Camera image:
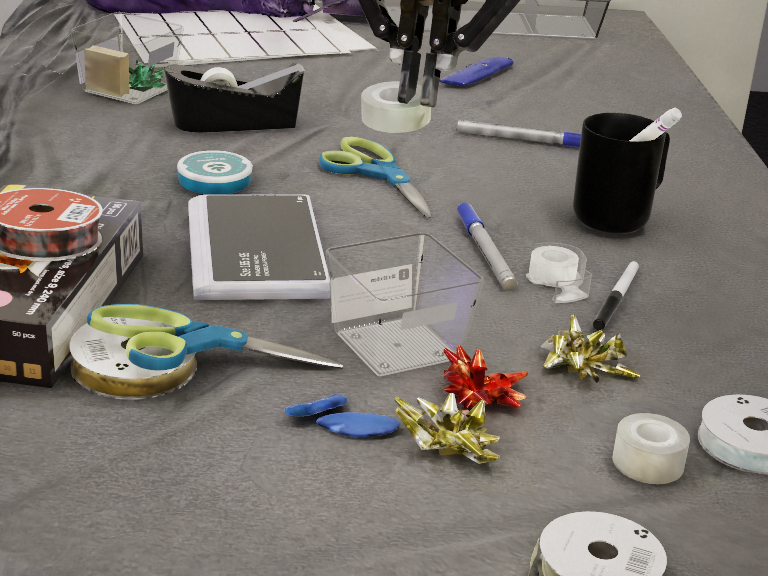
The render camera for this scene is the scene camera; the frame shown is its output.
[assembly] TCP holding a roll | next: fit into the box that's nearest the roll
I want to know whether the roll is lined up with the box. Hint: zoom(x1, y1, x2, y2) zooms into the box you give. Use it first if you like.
zoom(240, 60, 560, 380)
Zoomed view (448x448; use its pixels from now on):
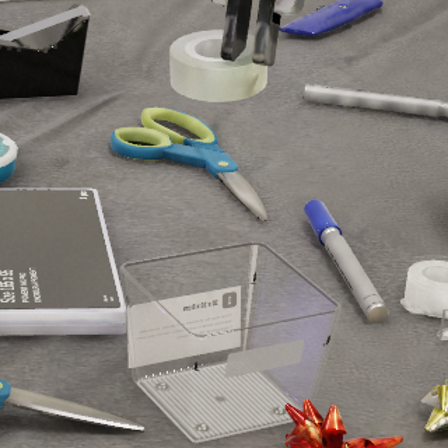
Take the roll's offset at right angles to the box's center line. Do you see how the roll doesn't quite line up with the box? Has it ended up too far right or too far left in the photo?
It's ended up too far left.
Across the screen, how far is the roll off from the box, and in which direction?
15.1 mm to the left
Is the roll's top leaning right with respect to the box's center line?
No
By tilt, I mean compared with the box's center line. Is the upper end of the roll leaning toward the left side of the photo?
Yes
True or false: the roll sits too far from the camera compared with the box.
False
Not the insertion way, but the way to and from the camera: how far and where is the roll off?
9.7 mm too close to the camera
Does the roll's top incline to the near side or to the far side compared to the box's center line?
Near side
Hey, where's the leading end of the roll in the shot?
[218, 81]
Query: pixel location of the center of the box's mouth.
[229, 286]
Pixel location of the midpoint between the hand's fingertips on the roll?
[246, 59]
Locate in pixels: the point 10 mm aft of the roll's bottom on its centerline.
[218, 64]
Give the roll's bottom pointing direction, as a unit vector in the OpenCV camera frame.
[0.01, 0.85, 0.52]
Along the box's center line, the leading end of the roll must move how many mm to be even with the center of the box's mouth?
128.4 mm
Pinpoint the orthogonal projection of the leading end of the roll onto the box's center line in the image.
[246, 77]
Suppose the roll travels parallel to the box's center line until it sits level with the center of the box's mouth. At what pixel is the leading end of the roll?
[203, 291]
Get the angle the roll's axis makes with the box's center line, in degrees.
6
